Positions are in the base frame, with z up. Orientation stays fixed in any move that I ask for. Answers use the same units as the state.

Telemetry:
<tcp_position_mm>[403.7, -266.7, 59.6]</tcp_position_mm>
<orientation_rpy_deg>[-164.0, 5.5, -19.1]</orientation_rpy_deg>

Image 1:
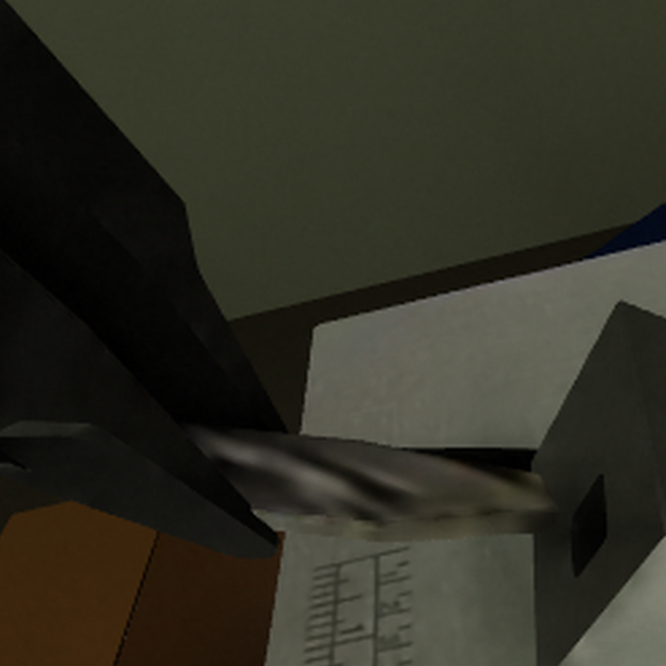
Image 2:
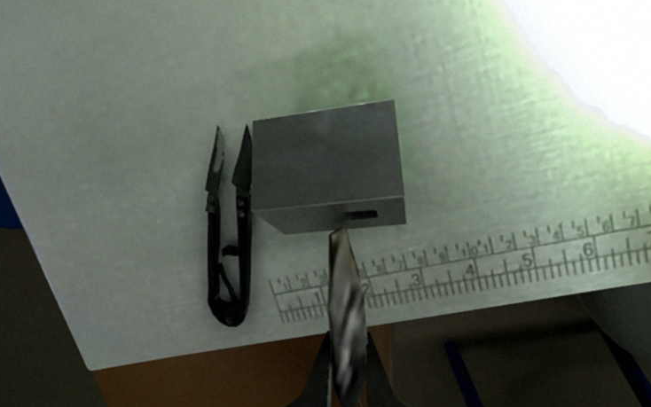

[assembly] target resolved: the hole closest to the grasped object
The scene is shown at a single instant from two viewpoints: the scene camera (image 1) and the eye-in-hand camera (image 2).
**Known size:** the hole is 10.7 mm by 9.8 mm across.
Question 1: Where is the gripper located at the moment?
[403.7, -266.7, 59.6]
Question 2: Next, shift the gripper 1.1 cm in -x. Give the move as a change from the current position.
[-11.0, 0.0, 0.0]
